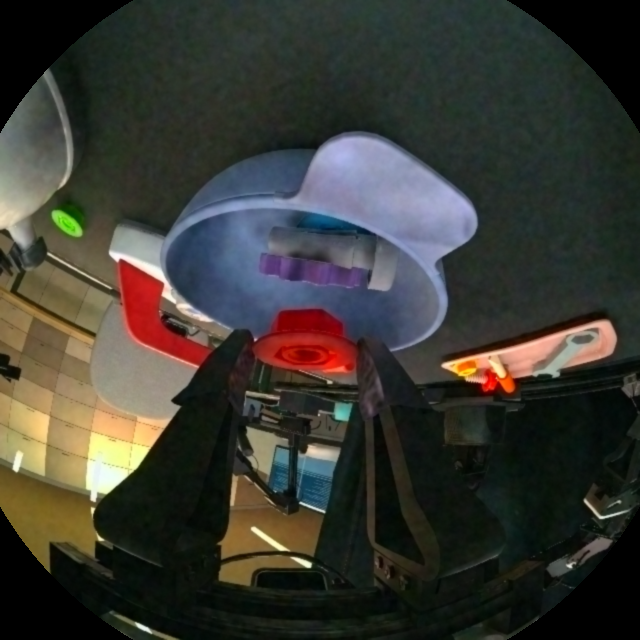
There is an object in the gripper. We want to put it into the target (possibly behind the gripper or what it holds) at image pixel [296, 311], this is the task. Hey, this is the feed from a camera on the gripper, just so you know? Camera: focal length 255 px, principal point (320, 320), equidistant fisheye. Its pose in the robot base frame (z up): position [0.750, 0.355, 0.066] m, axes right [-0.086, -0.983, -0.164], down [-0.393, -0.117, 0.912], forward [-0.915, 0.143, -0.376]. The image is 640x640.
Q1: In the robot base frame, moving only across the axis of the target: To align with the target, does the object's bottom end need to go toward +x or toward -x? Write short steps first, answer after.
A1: Move to the right ≈ -5.0 mm, along [-0.23, -0.97, 0.00]
Move further from the camera ≈ 10.3 mm, along [-0.97, 0.23, 0.00]
x: -5.0 × -0.23 + 10.3 × -0.97 = -8.8 mm
=> -x
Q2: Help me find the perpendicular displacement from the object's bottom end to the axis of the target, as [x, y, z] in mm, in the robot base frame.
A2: [-8.9, 7.2, 0.0]
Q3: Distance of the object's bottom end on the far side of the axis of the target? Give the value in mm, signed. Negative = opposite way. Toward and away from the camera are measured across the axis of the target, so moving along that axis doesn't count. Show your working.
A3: Leading end at (306, 325), target at (296, 311)
Gap along the axis ≈ 8.8 mm
Pushed straight in, it lands at (310, 303)
Its miss has a component of 10.6 px nearer to the camera
Scale that way ≈ 1.03 px/mm
Offset = 10.6 / 1.03 = 10.3 mm
=> -10.3
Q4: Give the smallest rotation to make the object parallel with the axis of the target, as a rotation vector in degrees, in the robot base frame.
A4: [-9, -4, 0]
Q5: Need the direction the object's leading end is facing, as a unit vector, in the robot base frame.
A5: [-0.08, 0.16, -0.98]
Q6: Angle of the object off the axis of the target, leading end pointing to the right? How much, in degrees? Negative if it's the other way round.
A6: -8
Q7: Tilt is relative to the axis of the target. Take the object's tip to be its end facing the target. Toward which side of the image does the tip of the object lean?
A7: Left
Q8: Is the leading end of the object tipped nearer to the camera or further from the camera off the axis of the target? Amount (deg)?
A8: further, 7°
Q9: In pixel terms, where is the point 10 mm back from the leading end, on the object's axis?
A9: (305, 350)
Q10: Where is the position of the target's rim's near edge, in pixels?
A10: (312, 213)
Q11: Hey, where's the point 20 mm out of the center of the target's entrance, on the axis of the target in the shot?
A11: (286, 357)
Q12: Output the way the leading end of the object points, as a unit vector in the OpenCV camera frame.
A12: [0.01, -0.89, 0.46]
